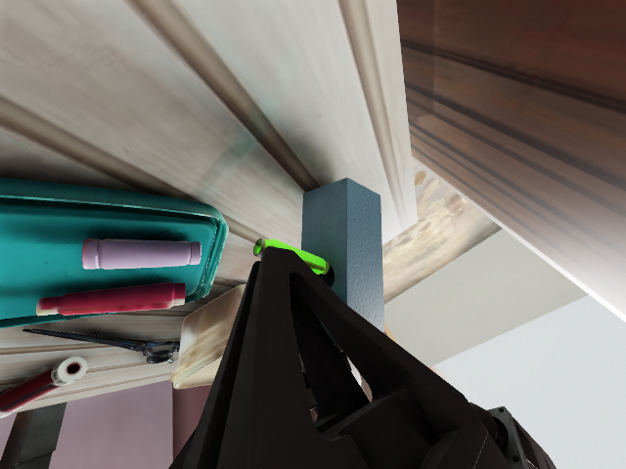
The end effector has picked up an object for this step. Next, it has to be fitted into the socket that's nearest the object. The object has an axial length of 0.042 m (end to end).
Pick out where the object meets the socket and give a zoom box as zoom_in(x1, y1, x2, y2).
zoom_in(260, 200, 360, 300)
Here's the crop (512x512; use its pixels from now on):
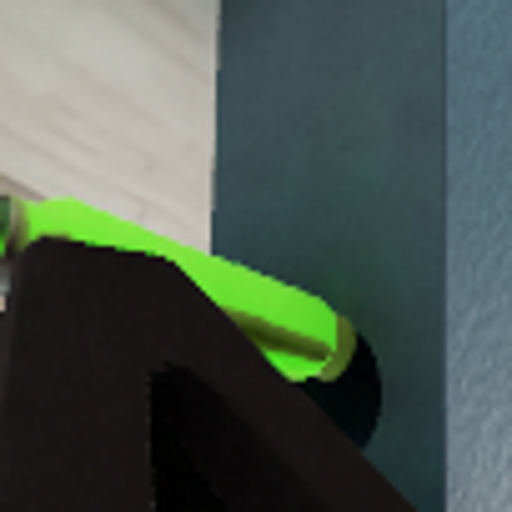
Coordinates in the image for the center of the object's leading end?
[332, 347]
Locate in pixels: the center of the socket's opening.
[330, 391]
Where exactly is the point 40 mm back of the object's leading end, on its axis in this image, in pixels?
[12, 243]
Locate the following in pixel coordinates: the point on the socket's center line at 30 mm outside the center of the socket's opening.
[105, 397]
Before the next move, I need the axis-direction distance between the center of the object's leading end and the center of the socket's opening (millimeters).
1 mm
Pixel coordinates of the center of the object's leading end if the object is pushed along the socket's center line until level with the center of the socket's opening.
[337, 347]
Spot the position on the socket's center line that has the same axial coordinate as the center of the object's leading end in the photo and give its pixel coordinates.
[325, 391]
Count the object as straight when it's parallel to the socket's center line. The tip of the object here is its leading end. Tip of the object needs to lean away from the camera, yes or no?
Yes
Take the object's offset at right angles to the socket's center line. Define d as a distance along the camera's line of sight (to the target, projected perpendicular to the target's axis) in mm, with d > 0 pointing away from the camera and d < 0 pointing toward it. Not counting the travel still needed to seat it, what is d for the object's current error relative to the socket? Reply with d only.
-1
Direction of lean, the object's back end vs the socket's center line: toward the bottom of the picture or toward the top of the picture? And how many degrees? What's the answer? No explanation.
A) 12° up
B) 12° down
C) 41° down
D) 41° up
A
